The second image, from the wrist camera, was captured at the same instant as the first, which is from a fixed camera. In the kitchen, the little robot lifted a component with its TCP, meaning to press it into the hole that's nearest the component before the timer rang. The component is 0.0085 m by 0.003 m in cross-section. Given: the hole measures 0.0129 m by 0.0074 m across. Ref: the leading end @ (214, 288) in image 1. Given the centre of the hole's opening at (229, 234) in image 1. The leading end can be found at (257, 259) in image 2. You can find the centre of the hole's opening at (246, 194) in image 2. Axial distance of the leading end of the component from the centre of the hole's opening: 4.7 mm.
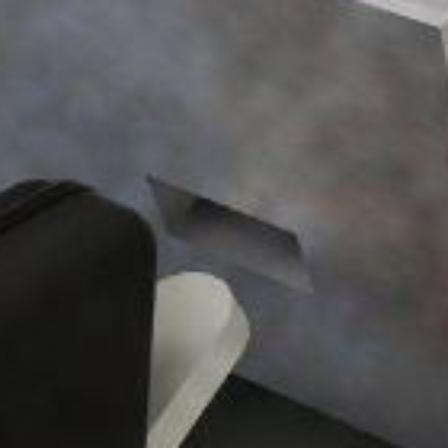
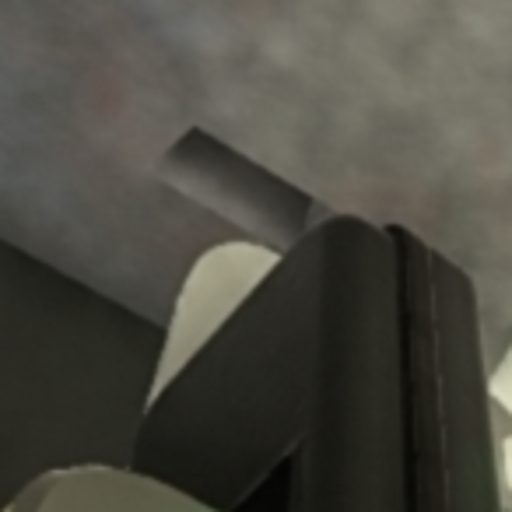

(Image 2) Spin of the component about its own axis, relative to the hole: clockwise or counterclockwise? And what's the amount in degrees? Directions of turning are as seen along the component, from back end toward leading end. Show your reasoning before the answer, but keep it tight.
Across its leading end, its midline runs from (211, 242) to (303, 275)
Matched to the hole, that would run from (216, 236) to (297, 281)
So it's rolled about 15° counterclockwise
Answer: counterclockwise, 15°
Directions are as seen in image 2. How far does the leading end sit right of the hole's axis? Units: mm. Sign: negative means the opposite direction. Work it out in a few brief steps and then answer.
Leading end at (257, 259), hole at (246, 194)
Gap along the axis ≈ 4.7 mm
Pushed straight in, it lands at (275, 204)
Its miss has a component of 30.5 px right
Scale that way ≈ 14.3 px/mm
Offset = 30.5 / 14.3 = 2.1 mm
Answer: 2.1
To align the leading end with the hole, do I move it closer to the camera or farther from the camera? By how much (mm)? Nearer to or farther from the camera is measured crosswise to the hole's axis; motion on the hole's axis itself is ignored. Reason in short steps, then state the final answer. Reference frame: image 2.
Image 2: leading end at (257, 259), hole at (246, 194)
Image 1: leading end at (214, 288), hole at (229, 234)
Let g be the gap along the axis, d the offset away from image 2's camera, and s the offset to the right in image 2
s ≈ 2.1 mm
In image 2 it looks 3.9 mm out along the axis: 0.82 g + 0.57 d - 0.01 s = 3.9
In image 1 it looks 1.3 mm across the axis (right is positive): 0.79 d + 0.61 s = 1.3
Solving: g = 4.8 mm, d = 0.0 mm
Answer: 0.0 mm
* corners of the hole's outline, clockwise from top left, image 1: (144, 173), (296, 234), (315, 296), (168, 235)
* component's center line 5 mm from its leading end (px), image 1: (176, 342)
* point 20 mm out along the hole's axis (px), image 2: (161, 443)
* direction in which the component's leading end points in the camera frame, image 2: [0.19, -0.78, 0.60]
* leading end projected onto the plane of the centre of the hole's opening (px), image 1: (251, 238)
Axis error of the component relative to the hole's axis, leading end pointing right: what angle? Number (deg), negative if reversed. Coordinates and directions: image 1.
0
